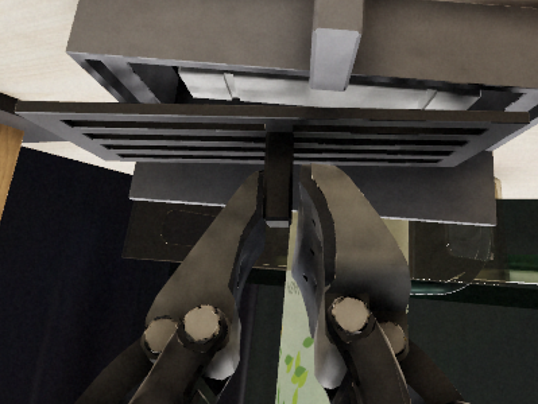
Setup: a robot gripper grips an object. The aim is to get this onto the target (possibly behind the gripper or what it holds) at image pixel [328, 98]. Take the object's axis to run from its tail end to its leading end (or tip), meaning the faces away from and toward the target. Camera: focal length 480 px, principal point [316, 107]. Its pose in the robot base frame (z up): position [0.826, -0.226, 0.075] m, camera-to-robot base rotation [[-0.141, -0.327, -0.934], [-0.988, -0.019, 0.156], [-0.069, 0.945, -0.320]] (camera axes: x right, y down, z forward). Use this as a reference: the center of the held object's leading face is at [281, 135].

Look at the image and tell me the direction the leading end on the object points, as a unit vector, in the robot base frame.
[0.03, 0.06, -1.00]

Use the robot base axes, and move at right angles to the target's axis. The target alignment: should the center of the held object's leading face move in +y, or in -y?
-y

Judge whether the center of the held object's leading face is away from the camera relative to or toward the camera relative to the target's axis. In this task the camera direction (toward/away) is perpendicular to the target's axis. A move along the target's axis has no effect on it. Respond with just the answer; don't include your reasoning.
Toward

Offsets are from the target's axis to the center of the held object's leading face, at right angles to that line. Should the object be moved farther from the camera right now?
Yes

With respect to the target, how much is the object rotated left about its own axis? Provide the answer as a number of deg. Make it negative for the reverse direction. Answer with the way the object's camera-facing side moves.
-1

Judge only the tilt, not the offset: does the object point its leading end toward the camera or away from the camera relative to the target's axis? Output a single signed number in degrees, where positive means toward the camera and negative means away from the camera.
1

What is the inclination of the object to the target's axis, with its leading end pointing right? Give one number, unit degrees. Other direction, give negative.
-4

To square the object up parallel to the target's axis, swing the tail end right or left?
Left

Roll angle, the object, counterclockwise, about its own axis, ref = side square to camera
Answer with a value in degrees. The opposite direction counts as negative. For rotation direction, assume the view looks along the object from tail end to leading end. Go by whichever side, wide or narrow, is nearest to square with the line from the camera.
2

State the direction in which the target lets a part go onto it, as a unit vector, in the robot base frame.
[0.00, 0.00, -1.00]

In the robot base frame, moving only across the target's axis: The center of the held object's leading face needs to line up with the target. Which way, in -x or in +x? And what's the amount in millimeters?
-x, 5.4 mm

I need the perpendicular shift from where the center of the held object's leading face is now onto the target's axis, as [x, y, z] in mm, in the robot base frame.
[-5.4, -13.5, 0.0]

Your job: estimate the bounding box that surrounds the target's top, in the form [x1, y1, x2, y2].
[231, 78, 428, 115]

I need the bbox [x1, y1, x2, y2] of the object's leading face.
[16, 99, 529, 158]

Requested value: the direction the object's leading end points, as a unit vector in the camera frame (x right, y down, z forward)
[0.01, -0.95, 0.30]

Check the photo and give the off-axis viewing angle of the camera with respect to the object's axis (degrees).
76°

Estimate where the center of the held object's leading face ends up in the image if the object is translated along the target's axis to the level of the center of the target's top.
[285, 91]
